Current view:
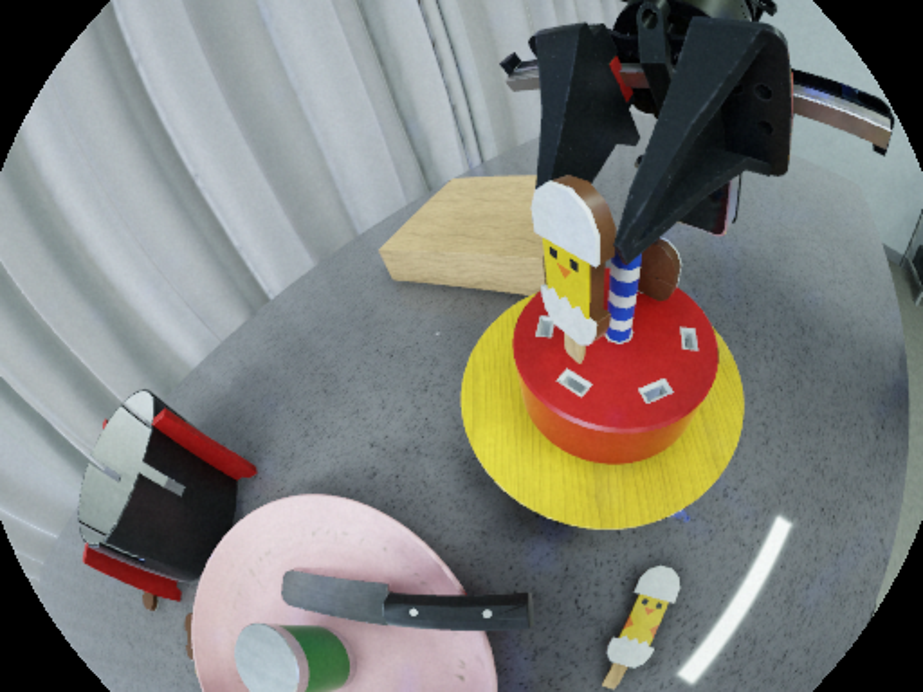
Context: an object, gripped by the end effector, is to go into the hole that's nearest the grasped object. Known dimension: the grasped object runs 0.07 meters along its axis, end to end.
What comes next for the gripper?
Roll the object 12.3° counterclockwise, as seen from its upper end. Then push it straight in.
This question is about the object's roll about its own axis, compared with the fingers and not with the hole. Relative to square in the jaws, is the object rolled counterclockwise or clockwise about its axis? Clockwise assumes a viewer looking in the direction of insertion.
Clockwise
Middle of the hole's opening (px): (574, 382)
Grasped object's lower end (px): (574, 357)
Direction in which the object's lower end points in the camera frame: [0.24, 0.66, 0.71]
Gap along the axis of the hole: 17.6 mm
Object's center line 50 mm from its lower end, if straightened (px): (571, 248)
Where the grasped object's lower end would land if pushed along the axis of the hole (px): (574, 383)
